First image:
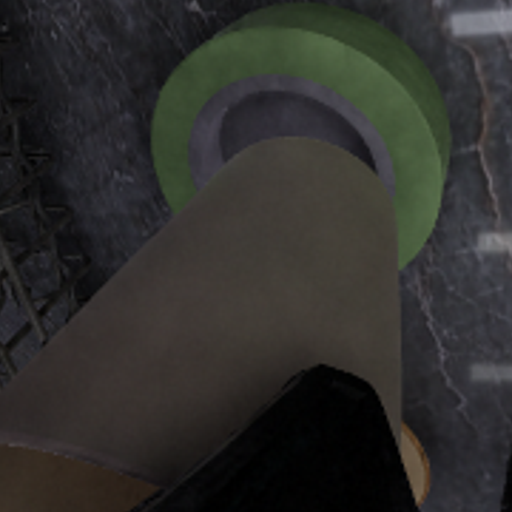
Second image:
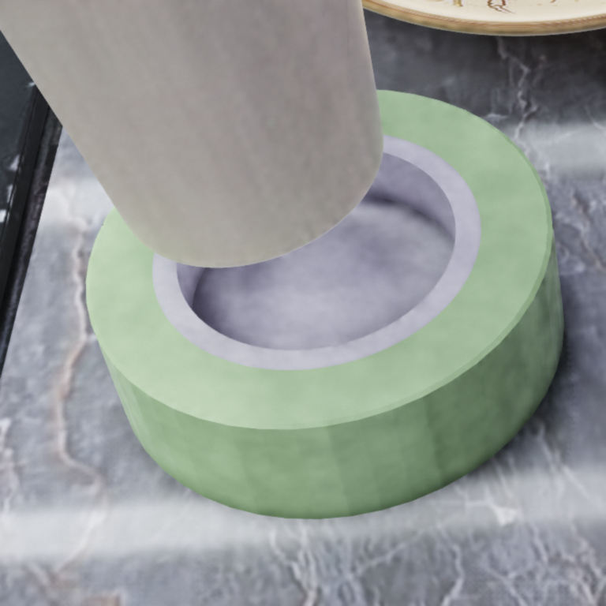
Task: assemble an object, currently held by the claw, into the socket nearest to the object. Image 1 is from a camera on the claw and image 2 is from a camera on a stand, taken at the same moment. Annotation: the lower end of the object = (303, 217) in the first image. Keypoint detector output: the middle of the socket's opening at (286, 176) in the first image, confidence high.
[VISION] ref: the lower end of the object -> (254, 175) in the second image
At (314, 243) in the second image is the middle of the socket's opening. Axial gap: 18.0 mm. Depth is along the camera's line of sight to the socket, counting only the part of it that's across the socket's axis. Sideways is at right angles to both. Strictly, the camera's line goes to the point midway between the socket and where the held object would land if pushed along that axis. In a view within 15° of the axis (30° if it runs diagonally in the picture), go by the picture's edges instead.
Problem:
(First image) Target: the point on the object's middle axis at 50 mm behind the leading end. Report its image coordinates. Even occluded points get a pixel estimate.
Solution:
(262, 319)
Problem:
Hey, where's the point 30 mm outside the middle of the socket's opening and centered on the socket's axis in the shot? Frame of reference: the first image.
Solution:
(256, 222)
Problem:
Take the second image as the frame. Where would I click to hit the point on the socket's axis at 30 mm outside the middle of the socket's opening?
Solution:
(290, 146)
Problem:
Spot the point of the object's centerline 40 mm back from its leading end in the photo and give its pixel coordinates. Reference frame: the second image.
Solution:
(201, 37)
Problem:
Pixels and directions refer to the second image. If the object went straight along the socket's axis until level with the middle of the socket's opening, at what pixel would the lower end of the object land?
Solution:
(269, 231)
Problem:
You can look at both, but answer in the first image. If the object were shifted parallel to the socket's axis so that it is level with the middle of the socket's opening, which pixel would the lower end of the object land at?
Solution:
(318, 189)
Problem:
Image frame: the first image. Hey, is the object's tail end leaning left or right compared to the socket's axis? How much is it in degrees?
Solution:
Right, 4°
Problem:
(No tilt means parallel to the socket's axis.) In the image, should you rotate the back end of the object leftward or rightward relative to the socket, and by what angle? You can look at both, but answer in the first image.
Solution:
Leftward, 4°
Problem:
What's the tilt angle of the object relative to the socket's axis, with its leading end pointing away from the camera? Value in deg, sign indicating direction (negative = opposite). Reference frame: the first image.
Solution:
2
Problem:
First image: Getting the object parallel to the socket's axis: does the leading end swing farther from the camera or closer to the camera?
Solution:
Closer
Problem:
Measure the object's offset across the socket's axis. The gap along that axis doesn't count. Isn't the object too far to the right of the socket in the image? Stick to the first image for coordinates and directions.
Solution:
Yes
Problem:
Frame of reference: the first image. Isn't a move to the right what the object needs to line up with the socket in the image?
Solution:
No
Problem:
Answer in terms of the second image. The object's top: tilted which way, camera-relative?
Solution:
Away from the camera.
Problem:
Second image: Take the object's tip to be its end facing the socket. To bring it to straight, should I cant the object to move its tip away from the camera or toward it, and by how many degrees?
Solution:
Tip away from the camera, 2°
